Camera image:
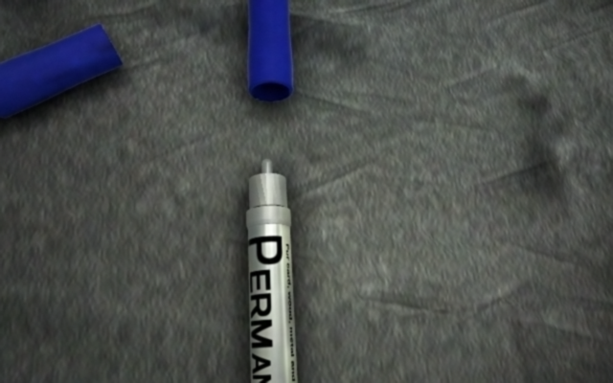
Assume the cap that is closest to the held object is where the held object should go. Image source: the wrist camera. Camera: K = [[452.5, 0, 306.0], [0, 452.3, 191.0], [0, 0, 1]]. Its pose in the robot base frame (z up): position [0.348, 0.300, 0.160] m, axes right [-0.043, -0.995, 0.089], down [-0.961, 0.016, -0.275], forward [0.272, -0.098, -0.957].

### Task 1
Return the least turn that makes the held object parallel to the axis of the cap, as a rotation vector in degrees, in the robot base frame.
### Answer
[0, -3, -1]

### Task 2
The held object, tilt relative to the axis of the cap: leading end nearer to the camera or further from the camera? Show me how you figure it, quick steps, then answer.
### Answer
If it were straight, the held object would be seen about 71° from end-on
It's seen about 67° from end-on
Its tail end leans 71 - 67 = 4° nearer to the camera, so its leading end points further from the camera
Answer: further

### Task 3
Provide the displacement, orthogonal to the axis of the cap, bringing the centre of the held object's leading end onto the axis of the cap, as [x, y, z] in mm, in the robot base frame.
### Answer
[0.0, -2.0, 0.1]

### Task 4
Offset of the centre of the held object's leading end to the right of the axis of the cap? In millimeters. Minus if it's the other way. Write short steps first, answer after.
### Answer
Leading end at (266, 159), cap at (270, 92)
Gap along the axis ≈ 26.0 mm
Pushed straight in, it lands at (265, 92)
Its miss has a component of 5.4 px to the left
Scale that way ≈ 2.72 px/mm
Offset = 5.4 / 2.72 = 2.0 mm
Answer: -2.0

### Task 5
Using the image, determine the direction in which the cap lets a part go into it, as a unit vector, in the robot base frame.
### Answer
[1.00, 0.00, 0.01]

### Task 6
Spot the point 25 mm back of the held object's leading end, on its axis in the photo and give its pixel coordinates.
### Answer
(269, 227)

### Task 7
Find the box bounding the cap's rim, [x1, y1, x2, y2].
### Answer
[251, 82, 290, 101]

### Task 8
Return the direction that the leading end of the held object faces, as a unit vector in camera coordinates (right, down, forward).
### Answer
[-0.06, -0.95, 0.31]

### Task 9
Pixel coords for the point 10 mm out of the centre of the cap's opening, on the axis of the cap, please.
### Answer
(271, 117)

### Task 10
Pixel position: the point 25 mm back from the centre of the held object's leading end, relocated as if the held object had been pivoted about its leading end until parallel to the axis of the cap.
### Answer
(268, 228)

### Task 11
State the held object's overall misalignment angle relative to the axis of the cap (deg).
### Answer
3°
